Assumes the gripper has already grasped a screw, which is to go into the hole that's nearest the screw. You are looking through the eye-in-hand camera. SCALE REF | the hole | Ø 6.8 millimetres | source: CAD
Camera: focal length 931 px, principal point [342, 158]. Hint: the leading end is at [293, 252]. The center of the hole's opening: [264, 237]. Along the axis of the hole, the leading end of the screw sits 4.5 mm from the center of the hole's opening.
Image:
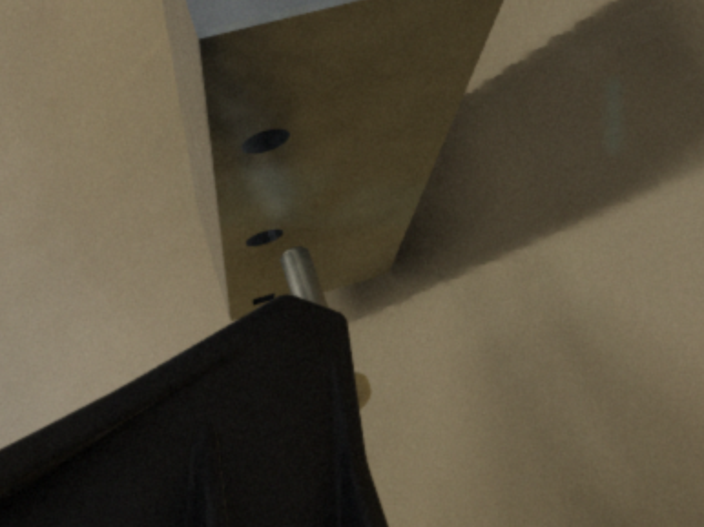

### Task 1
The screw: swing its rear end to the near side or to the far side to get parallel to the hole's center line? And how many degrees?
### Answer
Far side, 10°

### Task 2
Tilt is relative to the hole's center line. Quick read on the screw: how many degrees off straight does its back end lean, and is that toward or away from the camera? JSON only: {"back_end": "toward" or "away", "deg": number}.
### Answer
{"back_end": "toward", "deg": 10}

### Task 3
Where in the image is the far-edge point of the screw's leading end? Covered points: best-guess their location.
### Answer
[295, 259]

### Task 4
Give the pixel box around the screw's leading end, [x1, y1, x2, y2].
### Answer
[278, 244, 308, 261]

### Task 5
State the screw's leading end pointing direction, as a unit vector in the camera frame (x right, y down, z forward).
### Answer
[-0.32, -0.79, 0.52]

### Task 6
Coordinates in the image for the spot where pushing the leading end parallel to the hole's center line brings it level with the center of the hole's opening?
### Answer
[285, 229]

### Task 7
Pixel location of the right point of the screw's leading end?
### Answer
[308, 248]

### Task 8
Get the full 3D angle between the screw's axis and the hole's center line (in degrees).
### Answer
10°
